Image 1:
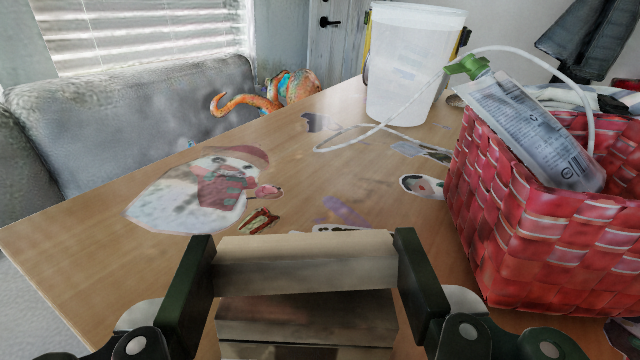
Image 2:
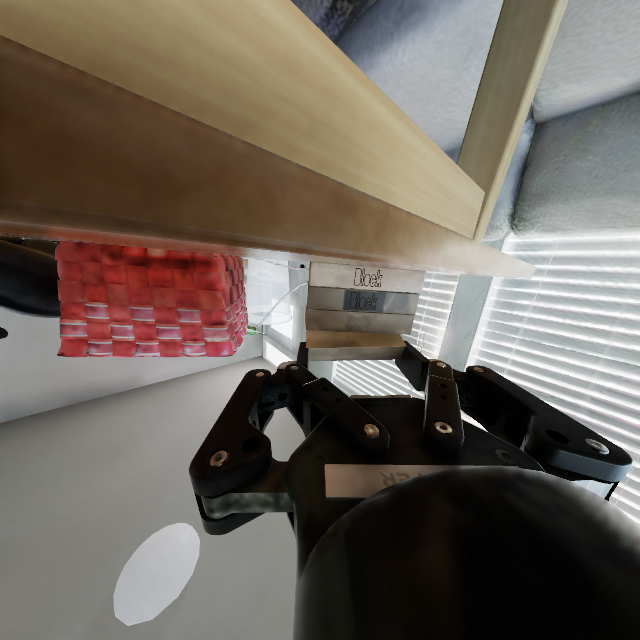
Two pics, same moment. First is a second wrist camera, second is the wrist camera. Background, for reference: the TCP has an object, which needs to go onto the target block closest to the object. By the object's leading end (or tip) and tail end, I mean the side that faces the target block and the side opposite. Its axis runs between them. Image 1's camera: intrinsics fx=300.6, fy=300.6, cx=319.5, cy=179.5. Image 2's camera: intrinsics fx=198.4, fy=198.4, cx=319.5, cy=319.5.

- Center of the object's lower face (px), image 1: (307, 275)
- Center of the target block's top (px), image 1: (308, 297)
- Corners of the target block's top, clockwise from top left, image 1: (229, 269), (389, 278), (400, 329), (212, 320)
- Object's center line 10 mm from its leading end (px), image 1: (306, 254)
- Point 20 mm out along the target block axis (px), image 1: (311, 266)
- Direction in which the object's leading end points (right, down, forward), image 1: [0.03, 0.97, 0.25]
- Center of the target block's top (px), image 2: (355, 327)
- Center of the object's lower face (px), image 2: (354, 336)
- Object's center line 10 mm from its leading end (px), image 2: (352, 345)
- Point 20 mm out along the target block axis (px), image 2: (351, 351)
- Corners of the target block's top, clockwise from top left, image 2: (304, 320), (395, 324), (411, 335), (305, 330)
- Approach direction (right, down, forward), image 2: [0.08, -0.96, -0.27]
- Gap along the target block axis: 8.8 mm
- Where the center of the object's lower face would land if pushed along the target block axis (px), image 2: (355, 325)
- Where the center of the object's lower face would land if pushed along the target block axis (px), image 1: (306, 288)
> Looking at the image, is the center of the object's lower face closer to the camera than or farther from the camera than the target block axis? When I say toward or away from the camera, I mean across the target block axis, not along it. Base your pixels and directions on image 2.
Farther
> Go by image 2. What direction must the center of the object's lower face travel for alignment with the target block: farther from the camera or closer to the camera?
Closer
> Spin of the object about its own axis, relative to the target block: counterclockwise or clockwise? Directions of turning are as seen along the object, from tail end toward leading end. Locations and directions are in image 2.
Counterclockwise
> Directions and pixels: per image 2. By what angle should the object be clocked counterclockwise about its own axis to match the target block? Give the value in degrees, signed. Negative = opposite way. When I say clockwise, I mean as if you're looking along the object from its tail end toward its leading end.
-3
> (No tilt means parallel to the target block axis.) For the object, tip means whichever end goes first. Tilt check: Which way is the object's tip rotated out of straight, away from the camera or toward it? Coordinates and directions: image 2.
The tip is rotated 21° toward the camera.
